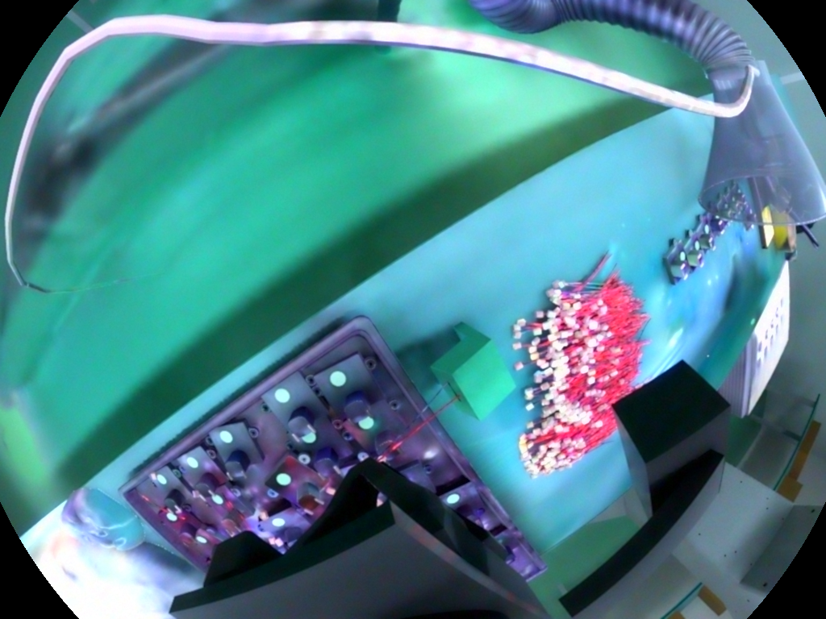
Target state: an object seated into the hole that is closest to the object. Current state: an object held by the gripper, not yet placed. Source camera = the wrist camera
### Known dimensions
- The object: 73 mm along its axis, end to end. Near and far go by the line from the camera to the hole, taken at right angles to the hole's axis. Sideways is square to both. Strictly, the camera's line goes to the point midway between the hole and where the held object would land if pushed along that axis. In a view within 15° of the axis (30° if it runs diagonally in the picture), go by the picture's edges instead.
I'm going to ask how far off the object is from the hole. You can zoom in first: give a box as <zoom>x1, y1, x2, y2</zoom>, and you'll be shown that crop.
<zoom>380, 350, 490, 460</zoom>
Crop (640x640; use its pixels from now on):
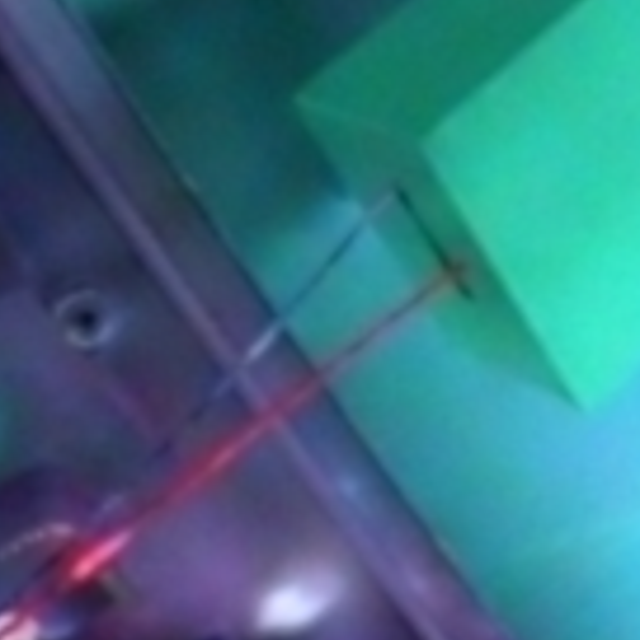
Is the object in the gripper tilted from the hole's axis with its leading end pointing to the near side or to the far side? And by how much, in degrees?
0°
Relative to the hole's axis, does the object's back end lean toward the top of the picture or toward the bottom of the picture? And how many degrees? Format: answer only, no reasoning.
down, 3°
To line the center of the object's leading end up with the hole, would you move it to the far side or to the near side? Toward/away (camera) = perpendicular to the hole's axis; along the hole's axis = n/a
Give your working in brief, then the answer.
Leading end at (435, 220), hole at (434, 245)
Gap along the axis ≈ 0.7 mm
Pushed straight in, it lands at (440, 215)
Its miss has a component of 24.5 px to the near side
Scale that way ≈ 2.95 px/mm
Offset = 24.5 / 2.95 = 8.3 mm
=> far side
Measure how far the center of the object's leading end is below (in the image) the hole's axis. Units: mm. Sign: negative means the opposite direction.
-1.8
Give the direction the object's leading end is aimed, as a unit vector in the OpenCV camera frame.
[0.73, -0.59, 0.35]
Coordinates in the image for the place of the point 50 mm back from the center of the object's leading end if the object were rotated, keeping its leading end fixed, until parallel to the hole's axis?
(6, 567)
